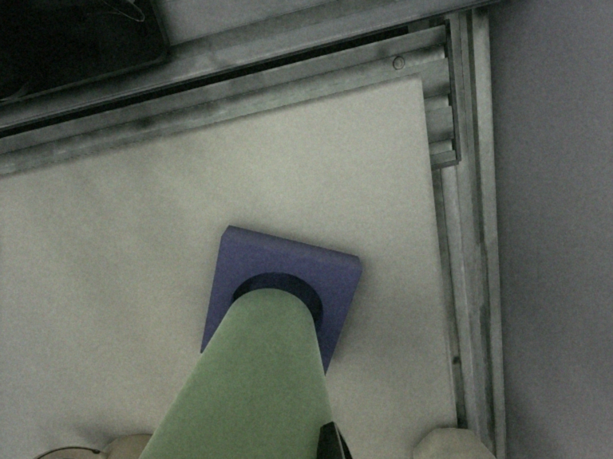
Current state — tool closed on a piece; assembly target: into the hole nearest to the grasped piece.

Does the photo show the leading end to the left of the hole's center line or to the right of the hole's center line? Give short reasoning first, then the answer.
Leading end at (270, 325), hole at (276, 314)
Gap along the axis ≈ 9.9 mm
Pushed straight in, it lands at (271, 317)
Its miss has a component of 4.2 px to the left
Scale that way ≈ 1.39 px/mm
Offset = 4.2 / 1.39 = 3.0 mm
=> left
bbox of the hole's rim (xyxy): [228, 272, 323, 352]
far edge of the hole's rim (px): (269, 352)
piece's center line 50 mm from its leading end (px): (260, 380)
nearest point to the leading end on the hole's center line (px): (274, 322)
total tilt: 0°
